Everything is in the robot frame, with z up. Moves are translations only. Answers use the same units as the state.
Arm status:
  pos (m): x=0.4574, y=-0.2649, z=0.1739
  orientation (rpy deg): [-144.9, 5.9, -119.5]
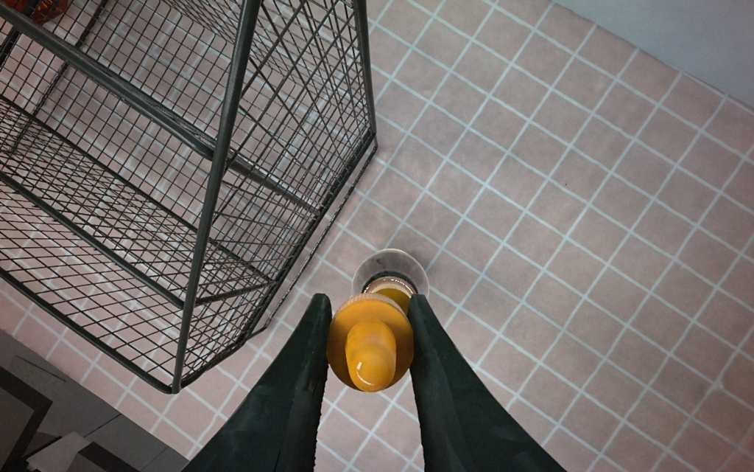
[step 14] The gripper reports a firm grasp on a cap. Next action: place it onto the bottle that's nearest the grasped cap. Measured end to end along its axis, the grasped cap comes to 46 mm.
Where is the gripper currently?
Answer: x=0.4574, y=-0.2649, z=0.1739

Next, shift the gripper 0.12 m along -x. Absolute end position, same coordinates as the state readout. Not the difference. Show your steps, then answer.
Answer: Now at x=0.4574, y=-0.2649, z=0.1739
Move by x=-0.1200, y=0.0000, z=0.0000
x: 0.4574 - 0.1200 = 0.3374
y: -0.2649 + 0.0000 = -0.2649
z: 0.1739 + 0.0000 = 0.1739
So: x=0.3374, y=-0.2649, z=0.1739
